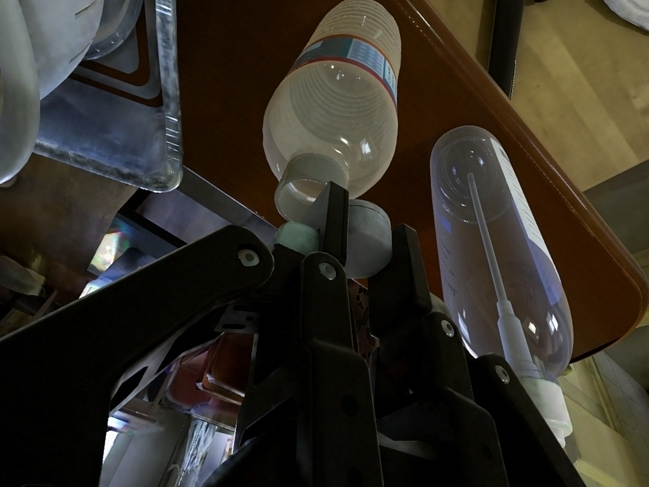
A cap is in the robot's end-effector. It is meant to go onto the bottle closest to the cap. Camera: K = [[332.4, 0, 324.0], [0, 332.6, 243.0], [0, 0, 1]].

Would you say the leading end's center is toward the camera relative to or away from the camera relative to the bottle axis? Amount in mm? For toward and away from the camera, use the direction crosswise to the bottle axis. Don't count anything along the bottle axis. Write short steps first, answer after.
Leading end at (354, 226), bottle at (307, 205)
Gap along the axis ≈ 3.2 mm
Pushed straight on, it lands at (355, 220)
Its miss has a component of 4.4 px away from the camera
Scale that way ≈ 2.0 px/mm
Offset = 4.4 / 2.0 = 2.2 mm
Answer: 2.2 mm away
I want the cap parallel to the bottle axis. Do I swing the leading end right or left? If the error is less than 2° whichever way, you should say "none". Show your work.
Leading end at (354, 226)
10 mm back along its center line: (353, 245)
If it were straight, that would be at (351, 245)
The difference has a component of 2.0 px right
At about 2.85 px/mm, that's 2.0 / 2.85 = 0.7 mm
Its rear end leans asin(0.7 / 10) = 4° that way, so its leading end points left
Answer: Right
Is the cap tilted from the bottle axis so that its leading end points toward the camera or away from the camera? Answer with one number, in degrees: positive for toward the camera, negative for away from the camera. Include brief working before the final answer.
Leading end at (354, 226)
10 mm back along its center line: (353, 245)
If it were straight, that would be at (351, 245)
The difference has a component of 0.3 px toward the camera
At about 1.98 px/mm, that's 0.3 / 1.98 = 0.2 mm
Its rear end leans asin(0.2 / 10) = 1° that way, so its leading end points away from the camera
Answer: -1
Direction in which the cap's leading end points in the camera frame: [0.09, -0.72, 0.69]
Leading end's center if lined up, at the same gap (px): (306, 210)
